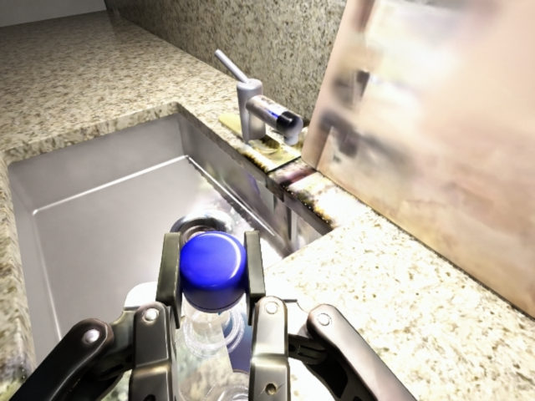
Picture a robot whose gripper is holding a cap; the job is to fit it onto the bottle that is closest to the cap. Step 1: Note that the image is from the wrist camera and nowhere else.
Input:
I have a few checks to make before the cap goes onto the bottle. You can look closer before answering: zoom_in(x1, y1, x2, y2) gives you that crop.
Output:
zoom_in(140, 240, 300, 400)
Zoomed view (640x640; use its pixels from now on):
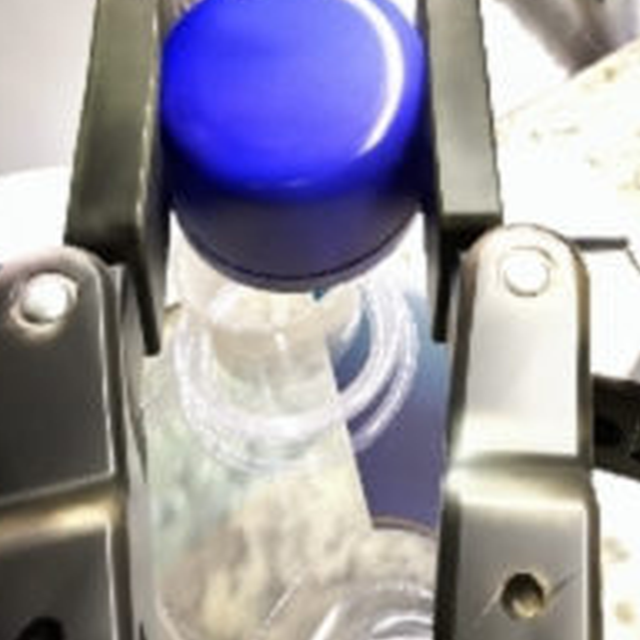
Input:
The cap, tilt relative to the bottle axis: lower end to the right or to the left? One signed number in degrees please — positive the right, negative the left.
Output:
-3
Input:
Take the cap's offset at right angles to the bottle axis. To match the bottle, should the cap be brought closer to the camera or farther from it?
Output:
Farther
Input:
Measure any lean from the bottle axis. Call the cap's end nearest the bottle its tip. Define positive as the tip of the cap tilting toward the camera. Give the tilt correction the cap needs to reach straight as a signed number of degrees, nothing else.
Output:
10
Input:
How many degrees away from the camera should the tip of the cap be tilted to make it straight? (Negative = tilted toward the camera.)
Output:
-10°
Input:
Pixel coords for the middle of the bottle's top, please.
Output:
[267, 251]
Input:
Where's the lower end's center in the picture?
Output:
[301, 171]
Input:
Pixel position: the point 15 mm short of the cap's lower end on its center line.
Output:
[294, 106]
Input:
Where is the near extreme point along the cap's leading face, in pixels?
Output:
[332, 289]
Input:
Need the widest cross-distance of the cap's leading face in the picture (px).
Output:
261
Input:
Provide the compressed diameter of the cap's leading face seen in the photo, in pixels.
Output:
229
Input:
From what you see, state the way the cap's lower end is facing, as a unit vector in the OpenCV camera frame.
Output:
[-0.06, 0.67, 0.74]
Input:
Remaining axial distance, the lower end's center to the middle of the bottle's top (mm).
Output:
24.3 mm
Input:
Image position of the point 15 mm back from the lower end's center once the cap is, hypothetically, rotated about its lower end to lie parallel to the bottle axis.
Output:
[281, 90]
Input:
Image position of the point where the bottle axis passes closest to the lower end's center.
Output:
[235, 137]
